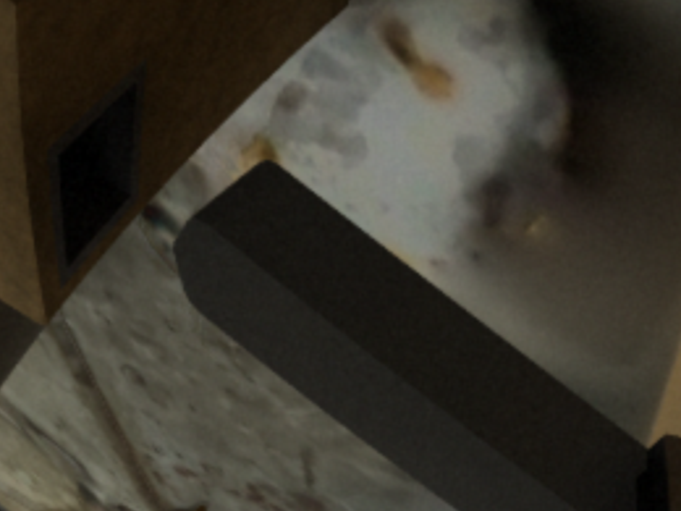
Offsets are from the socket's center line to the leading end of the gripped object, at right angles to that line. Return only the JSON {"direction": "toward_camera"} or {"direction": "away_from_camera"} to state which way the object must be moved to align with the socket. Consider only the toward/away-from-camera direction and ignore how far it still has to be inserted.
{"direction": "toward_camera"}
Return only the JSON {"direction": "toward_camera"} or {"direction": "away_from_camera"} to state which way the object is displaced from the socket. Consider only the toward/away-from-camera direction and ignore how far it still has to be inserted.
{"direction": "away_from_camera"}
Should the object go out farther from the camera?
No
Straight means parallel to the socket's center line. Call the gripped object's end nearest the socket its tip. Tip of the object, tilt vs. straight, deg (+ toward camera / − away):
-6°
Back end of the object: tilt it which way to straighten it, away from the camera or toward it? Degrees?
Away from the camera, 6°
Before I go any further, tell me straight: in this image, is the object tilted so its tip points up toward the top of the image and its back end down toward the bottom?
Yes
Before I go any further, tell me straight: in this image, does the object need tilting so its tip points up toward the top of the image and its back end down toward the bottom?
No
